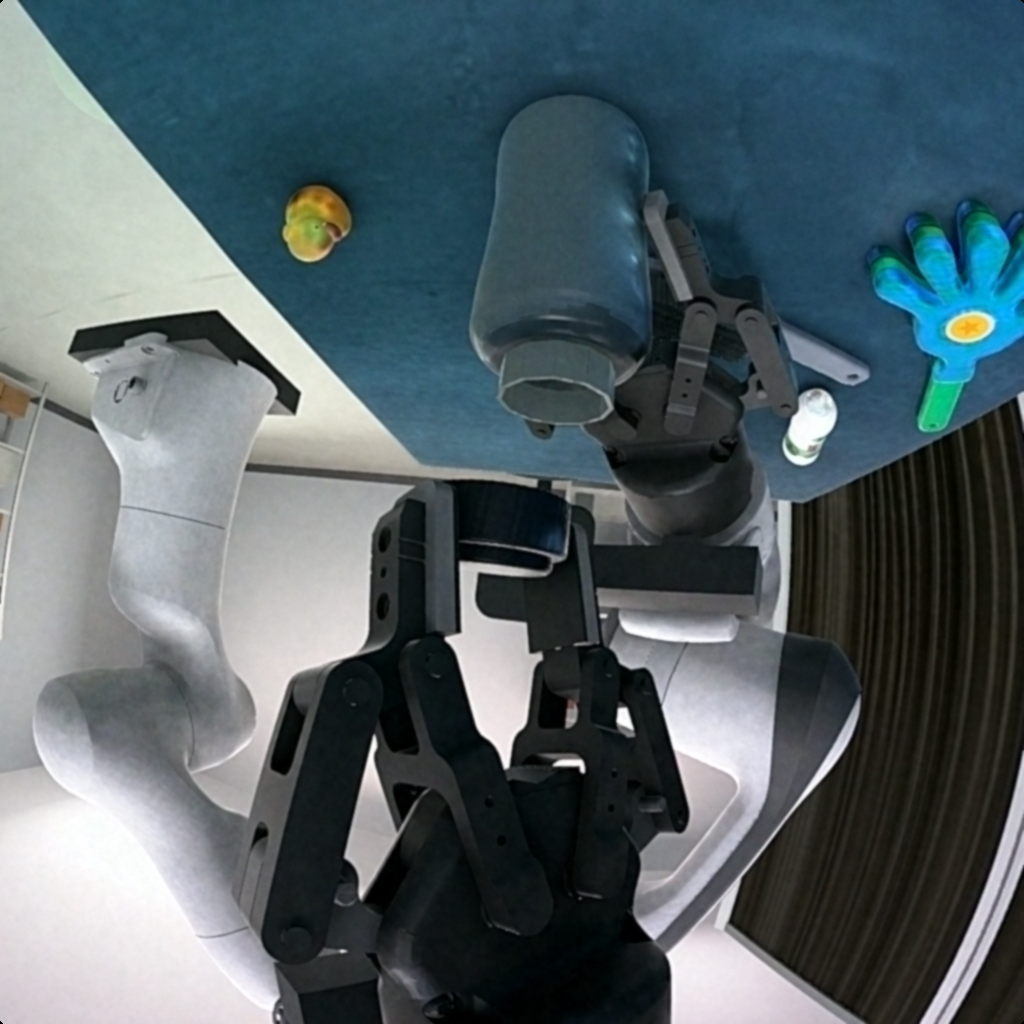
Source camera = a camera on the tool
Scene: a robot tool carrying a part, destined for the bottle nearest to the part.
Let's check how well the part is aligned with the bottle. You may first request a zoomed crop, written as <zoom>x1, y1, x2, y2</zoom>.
<zoom>330, 300, 670, 640</zoom>
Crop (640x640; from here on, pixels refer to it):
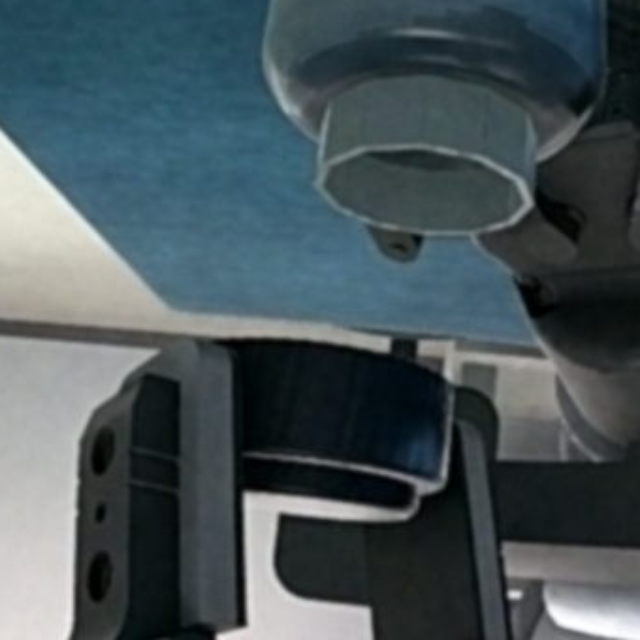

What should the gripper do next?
Shift the part 13 mm right and 3 mm farther from the camera. Then guide it straight on.

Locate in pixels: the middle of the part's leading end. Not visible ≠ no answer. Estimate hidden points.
(315,373)

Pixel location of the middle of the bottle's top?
(422,194)

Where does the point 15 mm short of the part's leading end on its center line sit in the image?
(302,472)

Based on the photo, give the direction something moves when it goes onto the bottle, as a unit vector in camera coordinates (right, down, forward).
[0.12, -0.98, 0.18]

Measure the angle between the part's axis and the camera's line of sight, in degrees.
76.9

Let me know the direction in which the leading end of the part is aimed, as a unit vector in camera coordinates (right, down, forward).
[0.12, -0.97, 0.20]

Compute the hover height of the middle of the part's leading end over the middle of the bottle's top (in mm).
32

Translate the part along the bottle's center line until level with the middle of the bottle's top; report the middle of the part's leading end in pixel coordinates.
(340,177)

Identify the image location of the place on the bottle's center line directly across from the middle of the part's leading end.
(402,387)
